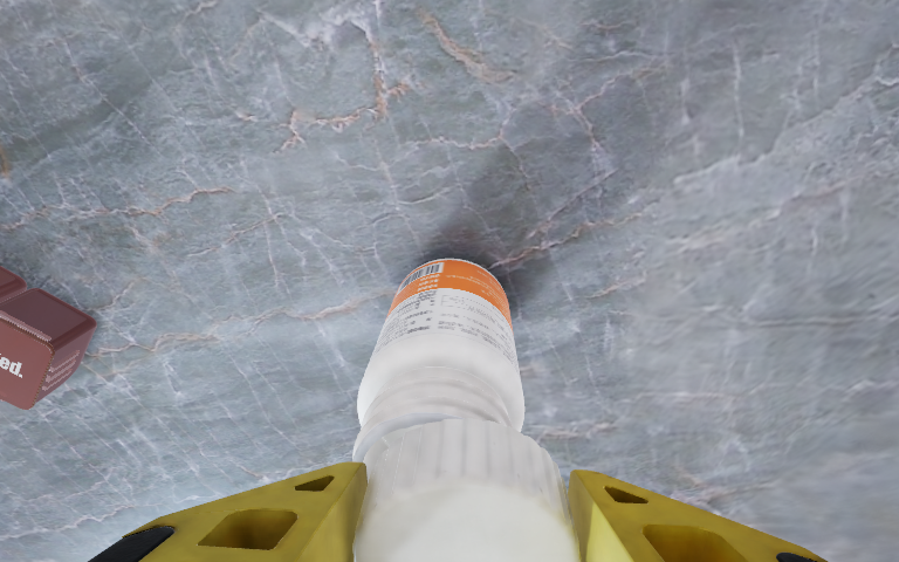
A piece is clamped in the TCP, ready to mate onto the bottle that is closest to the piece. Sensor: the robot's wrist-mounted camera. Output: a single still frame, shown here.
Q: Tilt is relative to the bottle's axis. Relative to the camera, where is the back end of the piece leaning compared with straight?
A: Toward the camera

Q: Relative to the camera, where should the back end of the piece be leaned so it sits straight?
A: Away from the camera

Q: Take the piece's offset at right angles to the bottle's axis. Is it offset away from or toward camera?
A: Away

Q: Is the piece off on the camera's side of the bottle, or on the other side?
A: the other side

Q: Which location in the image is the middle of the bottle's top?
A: [432, 481]

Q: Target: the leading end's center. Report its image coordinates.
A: [466, 499]

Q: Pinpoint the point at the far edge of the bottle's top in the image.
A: [430, 536]

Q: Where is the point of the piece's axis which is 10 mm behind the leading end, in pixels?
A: [465, 542]

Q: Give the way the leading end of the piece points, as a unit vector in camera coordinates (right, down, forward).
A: [0.05, -0.35, 0.94]

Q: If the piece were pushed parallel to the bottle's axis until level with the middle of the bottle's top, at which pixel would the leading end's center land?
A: [466, 490]
